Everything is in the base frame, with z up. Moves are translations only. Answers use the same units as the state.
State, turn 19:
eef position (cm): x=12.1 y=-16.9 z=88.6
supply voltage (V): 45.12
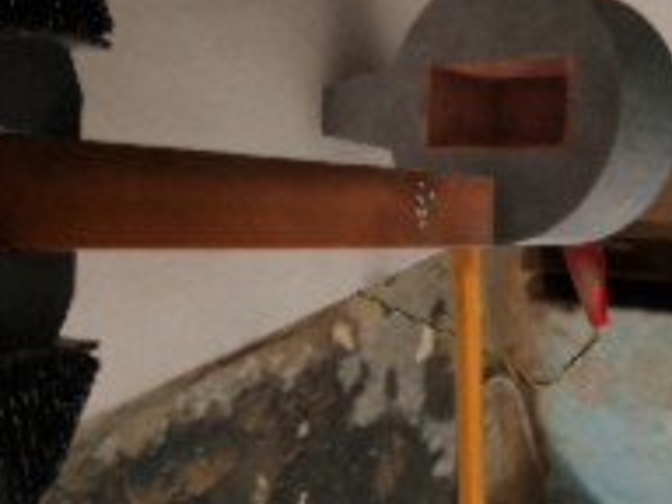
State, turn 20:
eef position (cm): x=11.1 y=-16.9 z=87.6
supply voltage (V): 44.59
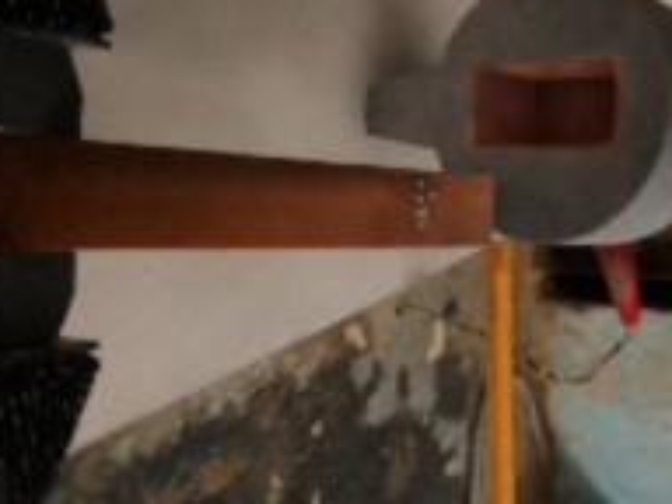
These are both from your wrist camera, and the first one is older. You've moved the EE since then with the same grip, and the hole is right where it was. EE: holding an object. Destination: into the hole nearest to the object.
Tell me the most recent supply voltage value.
44.59 V
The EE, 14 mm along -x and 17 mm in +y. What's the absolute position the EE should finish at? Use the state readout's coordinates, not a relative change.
x=9.7 y=-15.2 z=87.6
